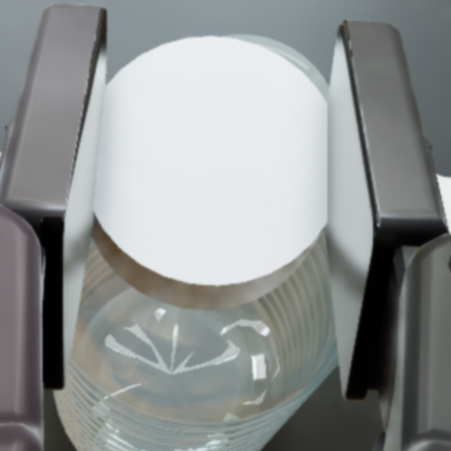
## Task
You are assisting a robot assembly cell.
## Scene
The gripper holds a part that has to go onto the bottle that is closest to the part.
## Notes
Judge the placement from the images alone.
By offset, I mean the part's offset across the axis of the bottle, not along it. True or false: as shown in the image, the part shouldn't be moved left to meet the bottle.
True
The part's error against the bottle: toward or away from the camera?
Toward
